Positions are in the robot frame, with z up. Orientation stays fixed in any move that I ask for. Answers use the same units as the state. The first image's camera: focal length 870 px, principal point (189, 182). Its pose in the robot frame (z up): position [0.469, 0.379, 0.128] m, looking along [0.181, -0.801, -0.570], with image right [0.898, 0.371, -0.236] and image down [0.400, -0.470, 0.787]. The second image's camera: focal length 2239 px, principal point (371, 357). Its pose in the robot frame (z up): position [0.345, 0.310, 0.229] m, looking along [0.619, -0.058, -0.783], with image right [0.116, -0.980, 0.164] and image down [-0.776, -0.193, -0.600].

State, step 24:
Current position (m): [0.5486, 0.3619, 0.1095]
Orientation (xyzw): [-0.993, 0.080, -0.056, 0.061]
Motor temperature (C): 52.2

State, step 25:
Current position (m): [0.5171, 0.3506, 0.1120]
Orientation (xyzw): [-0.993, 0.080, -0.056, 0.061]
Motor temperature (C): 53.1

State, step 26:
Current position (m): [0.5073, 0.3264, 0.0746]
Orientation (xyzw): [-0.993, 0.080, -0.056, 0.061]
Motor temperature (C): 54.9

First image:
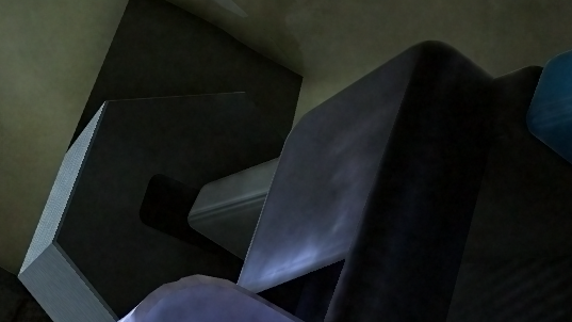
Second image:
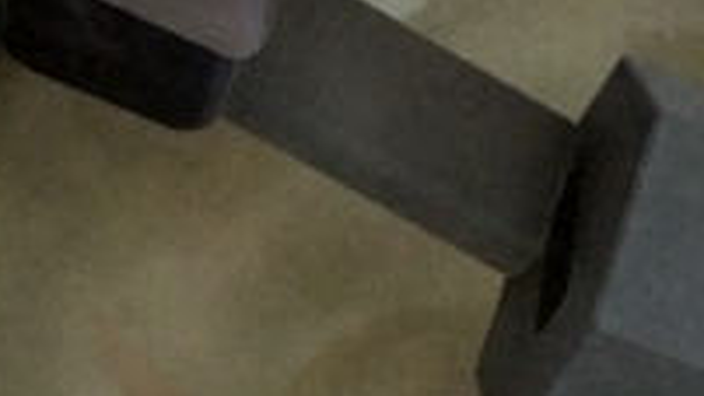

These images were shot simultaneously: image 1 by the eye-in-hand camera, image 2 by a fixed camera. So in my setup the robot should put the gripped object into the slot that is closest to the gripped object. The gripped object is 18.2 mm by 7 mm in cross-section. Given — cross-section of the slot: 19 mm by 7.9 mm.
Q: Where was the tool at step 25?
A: [0.5171, 0.3506, 0.1120]
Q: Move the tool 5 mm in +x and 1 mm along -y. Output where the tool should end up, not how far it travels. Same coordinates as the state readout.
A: [0.5123, 0.3254, 0.0746]
